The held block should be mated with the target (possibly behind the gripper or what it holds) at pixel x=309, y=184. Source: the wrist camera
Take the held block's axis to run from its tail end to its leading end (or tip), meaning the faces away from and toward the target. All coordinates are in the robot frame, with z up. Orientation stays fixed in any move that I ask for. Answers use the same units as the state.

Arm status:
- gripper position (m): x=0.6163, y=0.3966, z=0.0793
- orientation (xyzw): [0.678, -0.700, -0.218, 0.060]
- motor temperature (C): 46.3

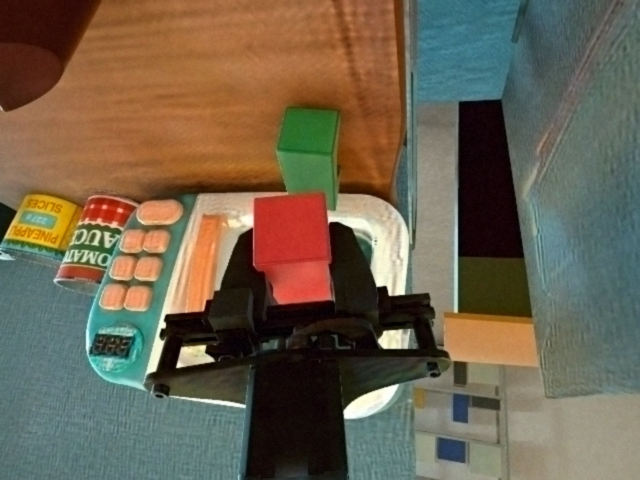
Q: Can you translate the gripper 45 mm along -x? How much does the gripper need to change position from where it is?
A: x=-0.0450, y=0.0000, z=0.0000
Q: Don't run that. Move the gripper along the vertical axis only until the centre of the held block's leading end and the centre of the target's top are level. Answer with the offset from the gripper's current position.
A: x=0.0000, y=0.0000, z=-0.0385
